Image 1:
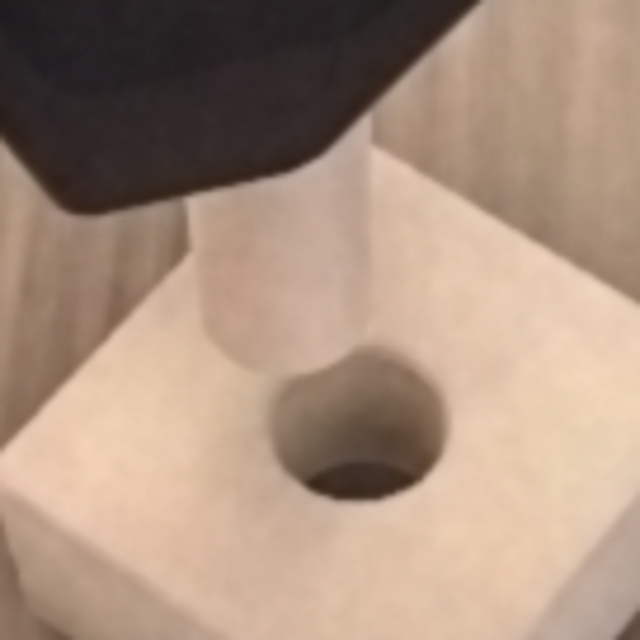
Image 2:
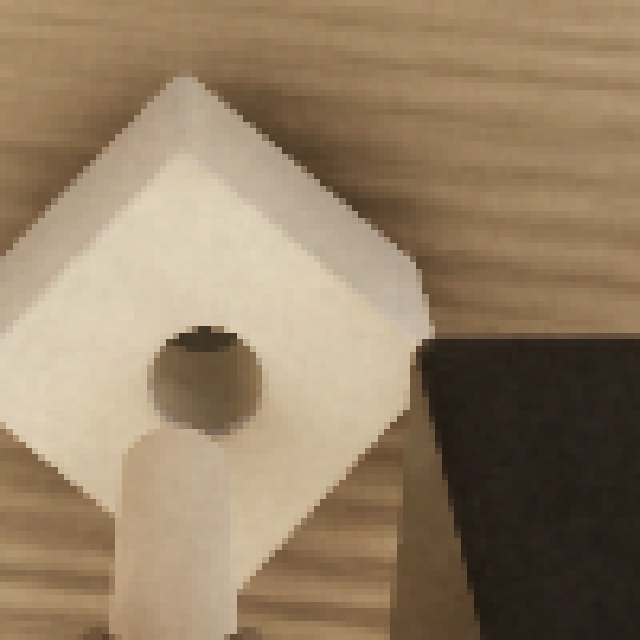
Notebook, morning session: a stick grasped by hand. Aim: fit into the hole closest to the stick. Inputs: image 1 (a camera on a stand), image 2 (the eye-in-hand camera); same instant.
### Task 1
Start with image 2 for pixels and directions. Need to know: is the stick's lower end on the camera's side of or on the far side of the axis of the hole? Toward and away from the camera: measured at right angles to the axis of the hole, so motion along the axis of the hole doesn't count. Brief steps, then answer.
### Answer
Image 2: leading end at [175, 475], hole at [206, 384]
Image 1: leading end at [286, 306], hole at [357, 418]
Let g be the gap along the axis, d the offset away from image 2's camera, and s the offset to the right in image 2
s ≈ -2.7 mm
In image 2 it looks 6.7 mm out along the axis: 0.51 g + 0.86 d + 0.01 s = 6.7
In image 1 it looks -3.4 mm across the axis (right is positive): -1.0 d + 0.04 s = -3.4
Solving: g = 7.6 mm, d = 3.3 mm
So: Far side
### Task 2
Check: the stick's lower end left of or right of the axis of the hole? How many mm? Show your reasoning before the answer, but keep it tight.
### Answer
Leading end at [175, 475], hole at [206, 384]
Gap along the axis ≈ 7.5 mm
Pushed straight in, it lands at [175, 421]
Its miss has a component of 32.0 px left
Scale that way ≈ 11.95 px/mm
Offset = 32.0 / 11.95 = 2.7 mm
So: Left, 2.7 mm
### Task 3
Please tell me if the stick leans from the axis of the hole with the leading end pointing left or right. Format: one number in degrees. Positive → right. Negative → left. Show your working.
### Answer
Leading end at [175, 475]
10 mm back along its center line: [174, 555]
If it were straight, that would be at [176, 556]
The difference has a component of 1.2 px left
At about 13.29 px/mm, that's 1.2 / 13.29 = 0.1 mm
Its back end leans asin(0.1 / 10) = 1° that way, so its leading end points right
So: 1
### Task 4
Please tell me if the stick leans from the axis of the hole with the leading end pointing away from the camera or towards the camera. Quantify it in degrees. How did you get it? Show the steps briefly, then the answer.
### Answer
If it were straight, the stick would be seen about 33° from end-on
It's seen about 33° from end-on
Its back end leans 33 - 33 = 0°
So: 0°
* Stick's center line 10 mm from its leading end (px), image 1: [278, 194]
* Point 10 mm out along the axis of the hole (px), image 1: [353, 319]
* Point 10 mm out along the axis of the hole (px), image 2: [209, 455]
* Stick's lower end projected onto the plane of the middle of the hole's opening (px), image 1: [293, 381]
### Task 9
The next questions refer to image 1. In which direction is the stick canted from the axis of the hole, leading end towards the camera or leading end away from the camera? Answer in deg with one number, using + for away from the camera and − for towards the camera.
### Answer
-1
